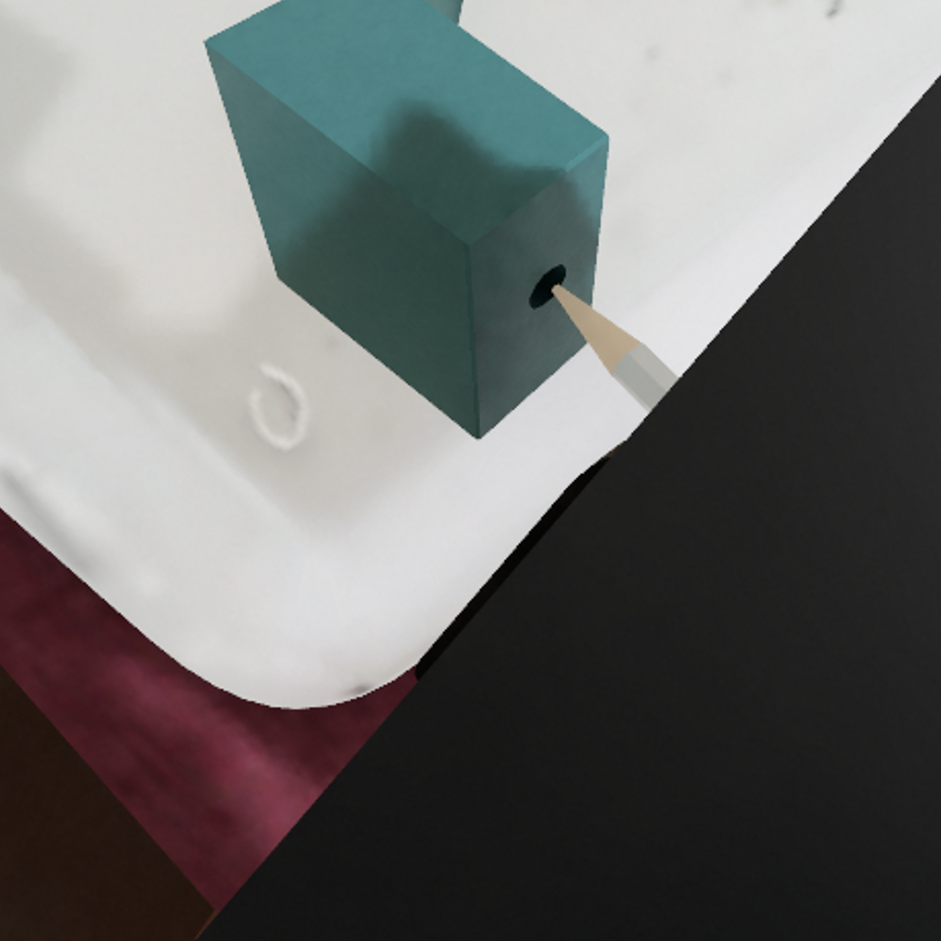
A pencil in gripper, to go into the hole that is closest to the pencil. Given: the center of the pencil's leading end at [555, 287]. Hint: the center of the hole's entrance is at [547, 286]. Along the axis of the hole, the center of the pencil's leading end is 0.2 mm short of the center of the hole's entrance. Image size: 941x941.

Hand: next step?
Swing the pencil's rear end 7° toward the top of the picture, pivoting on its leading end. Shift the pencil 2 mm to the near side. Then guide it straight in.
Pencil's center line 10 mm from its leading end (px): [607, 339]
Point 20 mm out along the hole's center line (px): [667, 378]
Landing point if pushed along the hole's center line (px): [554, 287]
